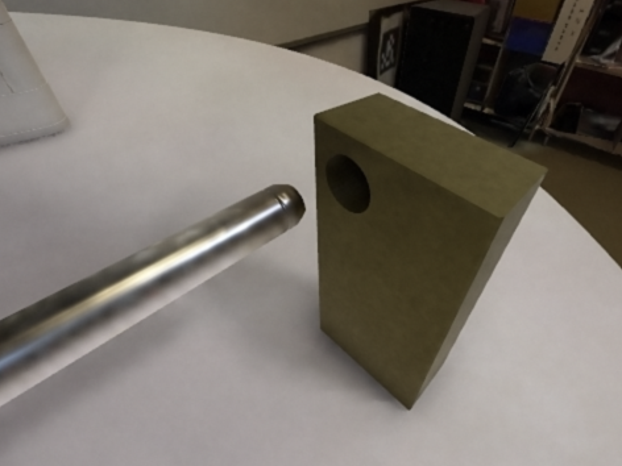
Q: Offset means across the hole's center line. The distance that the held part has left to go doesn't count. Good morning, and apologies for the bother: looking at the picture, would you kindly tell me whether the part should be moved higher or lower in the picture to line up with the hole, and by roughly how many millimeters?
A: Lower, by 2.7 mm
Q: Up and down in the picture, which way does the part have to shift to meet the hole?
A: Down
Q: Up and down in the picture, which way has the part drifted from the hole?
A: Up
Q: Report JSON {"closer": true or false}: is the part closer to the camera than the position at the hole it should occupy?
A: {"closer": false}
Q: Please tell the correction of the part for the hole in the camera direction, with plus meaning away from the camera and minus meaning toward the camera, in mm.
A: -6.0 mm
